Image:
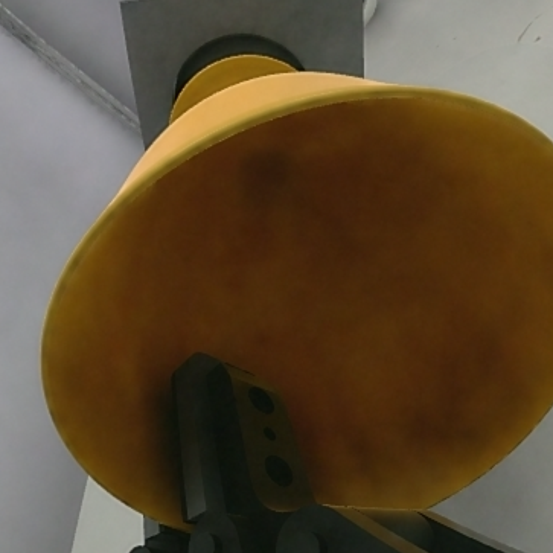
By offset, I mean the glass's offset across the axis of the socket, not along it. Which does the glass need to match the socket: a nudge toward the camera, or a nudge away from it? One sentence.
It needs a nudge toward the camera.
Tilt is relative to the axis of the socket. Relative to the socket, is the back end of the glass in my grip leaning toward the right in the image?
Yes
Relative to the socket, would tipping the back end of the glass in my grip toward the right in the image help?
No
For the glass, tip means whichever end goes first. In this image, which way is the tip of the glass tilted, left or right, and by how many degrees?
Left, 5 degrees
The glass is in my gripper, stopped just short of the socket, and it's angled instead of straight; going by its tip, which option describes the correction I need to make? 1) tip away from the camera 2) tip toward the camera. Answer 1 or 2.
2
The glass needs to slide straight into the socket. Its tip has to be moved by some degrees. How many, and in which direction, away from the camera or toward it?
11 degrees, toward the camera.
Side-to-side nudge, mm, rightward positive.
-4 mm
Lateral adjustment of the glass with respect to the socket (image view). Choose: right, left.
Left
